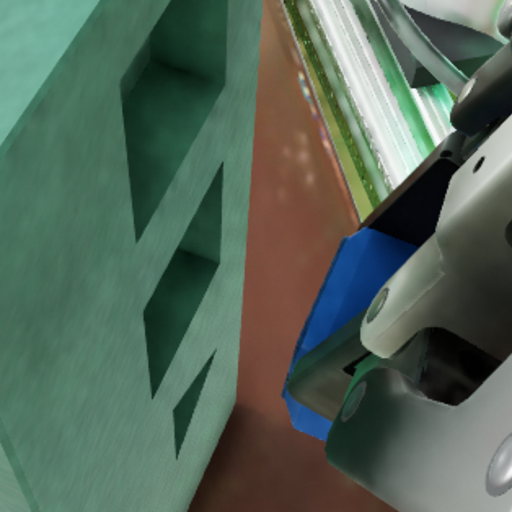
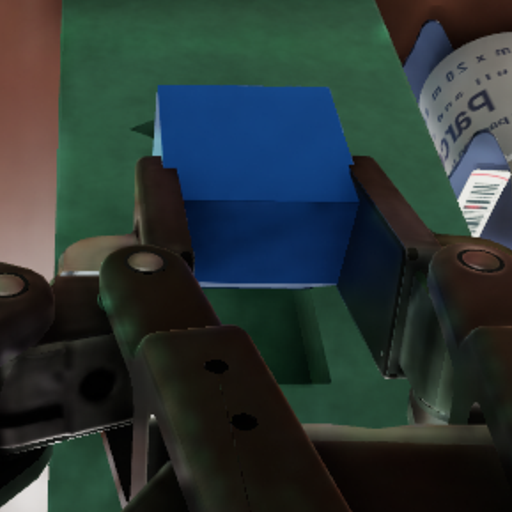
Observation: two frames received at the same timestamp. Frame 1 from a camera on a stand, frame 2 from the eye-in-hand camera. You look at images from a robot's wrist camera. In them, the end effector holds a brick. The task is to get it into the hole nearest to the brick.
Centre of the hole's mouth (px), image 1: (186, 284)
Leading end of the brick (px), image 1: (311, 317)
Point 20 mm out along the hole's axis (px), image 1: (279, 318)
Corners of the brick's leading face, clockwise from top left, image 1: (348, 224), (324, 298), (277, 406), (296, 341)
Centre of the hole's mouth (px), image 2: (227, 309)
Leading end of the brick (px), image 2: (239, 237)
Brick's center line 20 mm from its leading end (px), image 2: (251, 155)
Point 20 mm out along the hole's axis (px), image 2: (236, 245)
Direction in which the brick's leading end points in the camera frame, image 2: [-0.01, 0.78, 0.62]
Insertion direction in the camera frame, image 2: [0.00, 0.75, 0.66]
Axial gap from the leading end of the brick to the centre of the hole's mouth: 26 mm
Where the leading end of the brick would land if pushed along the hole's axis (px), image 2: (226, 324)
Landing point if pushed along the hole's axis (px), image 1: (187, 272)
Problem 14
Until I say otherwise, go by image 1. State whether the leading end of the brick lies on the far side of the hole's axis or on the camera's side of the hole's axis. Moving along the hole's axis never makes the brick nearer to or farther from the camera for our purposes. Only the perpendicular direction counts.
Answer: Camera's side
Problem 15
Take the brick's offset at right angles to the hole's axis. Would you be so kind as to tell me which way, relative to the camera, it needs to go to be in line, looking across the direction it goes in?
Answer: Away from the camera
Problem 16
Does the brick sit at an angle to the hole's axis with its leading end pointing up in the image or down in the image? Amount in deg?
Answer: Up, 2 degrees
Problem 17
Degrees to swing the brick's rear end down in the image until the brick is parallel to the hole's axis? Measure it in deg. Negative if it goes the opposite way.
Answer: -2
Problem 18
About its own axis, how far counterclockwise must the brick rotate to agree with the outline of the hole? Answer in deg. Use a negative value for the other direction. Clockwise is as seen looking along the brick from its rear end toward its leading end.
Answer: 1
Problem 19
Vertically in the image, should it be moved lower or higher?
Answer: Lower
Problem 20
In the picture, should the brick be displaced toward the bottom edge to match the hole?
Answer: Yes
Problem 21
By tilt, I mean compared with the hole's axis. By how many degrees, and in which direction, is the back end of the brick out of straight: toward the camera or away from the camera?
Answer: 2°, away from the camera
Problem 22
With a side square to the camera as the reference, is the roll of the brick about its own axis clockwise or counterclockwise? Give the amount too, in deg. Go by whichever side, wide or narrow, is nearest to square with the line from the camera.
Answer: Clockwise, 31 degrees
